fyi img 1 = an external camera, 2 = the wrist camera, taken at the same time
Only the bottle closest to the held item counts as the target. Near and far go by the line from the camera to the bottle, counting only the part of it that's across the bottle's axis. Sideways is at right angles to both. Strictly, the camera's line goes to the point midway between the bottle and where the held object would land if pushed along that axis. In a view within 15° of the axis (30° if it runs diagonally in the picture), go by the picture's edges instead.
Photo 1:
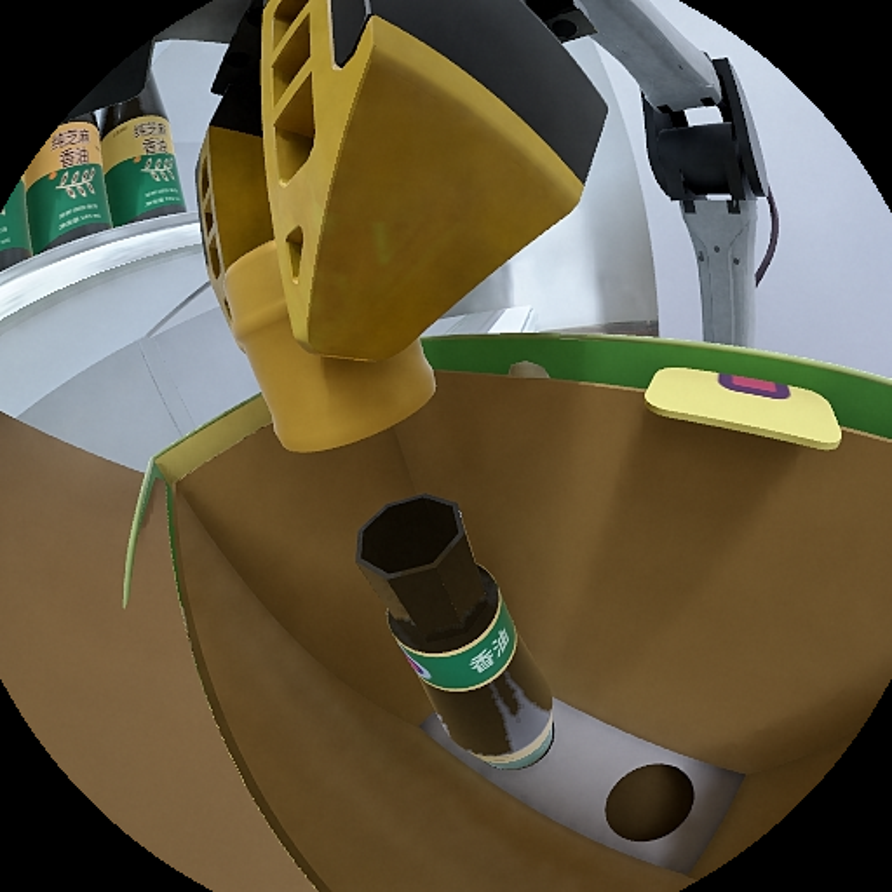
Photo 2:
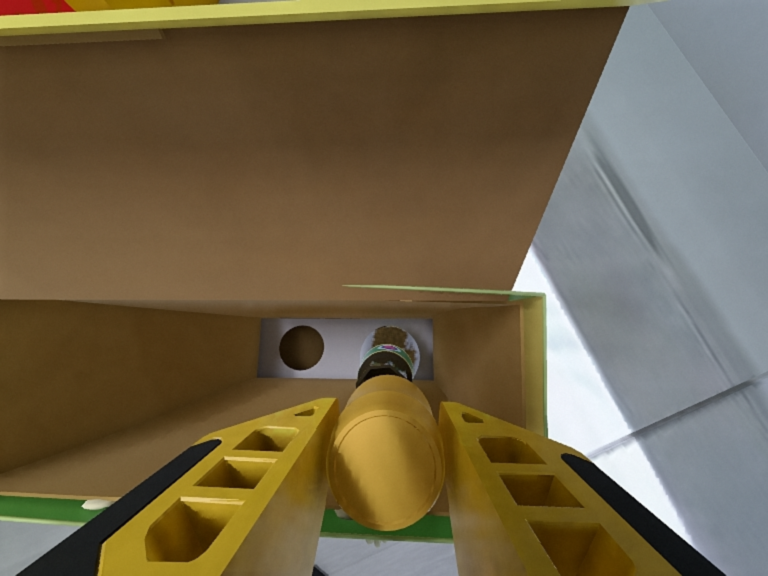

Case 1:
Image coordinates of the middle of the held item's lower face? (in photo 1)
(356, 407)
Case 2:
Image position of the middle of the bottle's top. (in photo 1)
(407, 532)
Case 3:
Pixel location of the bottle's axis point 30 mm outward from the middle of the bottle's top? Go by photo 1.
(360, 422)
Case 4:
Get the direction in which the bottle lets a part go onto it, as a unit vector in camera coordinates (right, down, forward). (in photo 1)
[0.25, 0.83, 0.49]
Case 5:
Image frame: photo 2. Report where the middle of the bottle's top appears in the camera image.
(382, 392)
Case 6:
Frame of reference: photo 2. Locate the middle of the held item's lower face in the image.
(388, 419)
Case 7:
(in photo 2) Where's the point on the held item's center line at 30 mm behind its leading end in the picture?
(385, 460)
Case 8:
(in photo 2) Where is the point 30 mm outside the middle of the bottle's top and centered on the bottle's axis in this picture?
(378, 411)
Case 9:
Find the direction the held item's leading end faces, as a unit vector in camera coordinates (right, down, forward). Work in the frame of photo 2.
[0.04, 0.11, 0.99]
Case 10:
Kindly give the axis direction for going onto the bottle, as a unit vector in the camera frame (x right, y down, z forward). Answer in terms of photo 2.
[0.05, 0.13, 0.99]
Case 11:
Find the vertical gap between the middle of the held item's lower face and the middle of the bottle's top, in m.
0.032 m
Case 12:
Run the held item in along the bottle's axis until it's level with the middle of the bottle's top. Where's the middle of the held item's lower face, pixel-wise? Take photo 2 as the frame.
(390, 397)
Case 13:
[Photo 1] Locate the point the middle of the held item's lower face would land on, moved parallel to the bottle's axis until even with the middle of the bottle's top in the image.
(403, 520)
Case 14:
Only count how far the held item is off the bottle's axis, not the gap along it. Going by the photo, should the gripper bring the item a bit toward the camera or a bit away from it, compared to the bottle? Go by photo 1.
A bit toward the camera, 5 mm.
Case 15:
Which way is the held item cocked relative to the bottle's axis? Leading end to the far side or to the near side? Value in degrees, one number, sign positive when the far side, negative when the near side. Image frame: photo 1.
-1
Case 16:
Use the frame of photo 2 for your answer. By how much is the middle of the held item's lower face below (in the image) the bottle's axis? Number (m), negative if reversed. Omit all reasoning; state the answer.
0.002
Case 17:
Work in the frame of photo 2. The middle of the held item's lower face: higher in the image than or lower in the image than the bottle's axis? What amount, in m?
Lower, 0.002 m
